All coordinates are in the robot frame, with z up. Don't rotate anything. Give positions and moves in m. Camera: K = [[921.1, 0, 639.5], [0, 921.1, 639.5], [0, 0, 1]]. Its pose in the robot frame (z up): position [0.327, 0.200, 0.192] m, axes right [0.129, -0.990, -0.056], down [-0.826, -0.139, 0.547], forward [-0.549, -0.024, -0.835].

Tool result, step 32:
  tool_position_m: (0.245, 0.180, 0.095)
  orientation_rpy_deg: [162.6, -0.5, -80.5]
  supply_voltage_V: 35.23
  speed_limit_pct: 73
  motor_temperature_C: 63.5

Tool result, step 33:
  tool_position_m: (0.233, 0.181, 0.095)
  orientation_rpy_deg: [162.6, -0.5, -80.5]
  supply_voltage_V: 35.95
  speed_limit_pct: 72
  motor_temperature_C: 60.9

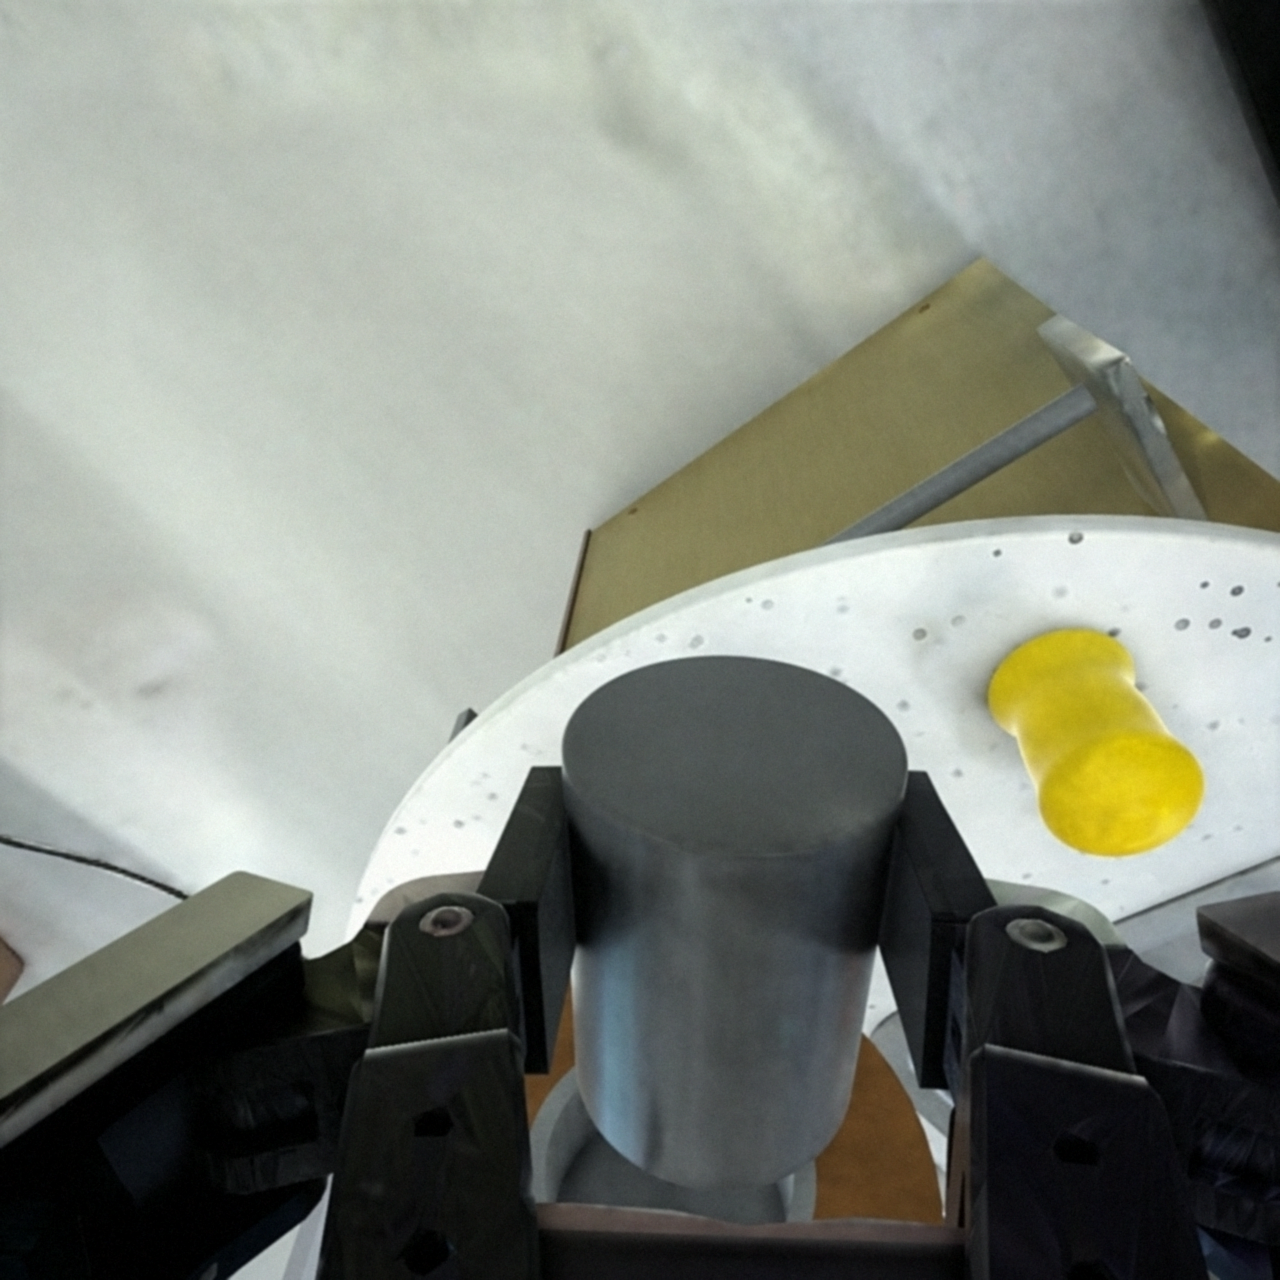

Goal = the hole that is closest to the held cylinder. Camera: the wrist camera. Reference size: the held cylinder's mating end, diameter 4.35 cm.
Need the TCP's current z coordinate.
0.095
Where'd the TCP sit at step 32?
(0.245, 0.180, 0.095)
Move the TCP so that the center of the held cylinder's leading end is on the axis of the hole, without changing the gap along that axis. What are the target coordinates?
(0.232, 0.188, 0.094)
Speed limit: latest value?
72%
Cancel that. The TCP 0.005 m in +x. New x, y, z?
(0.238, 0.181, 0.095)
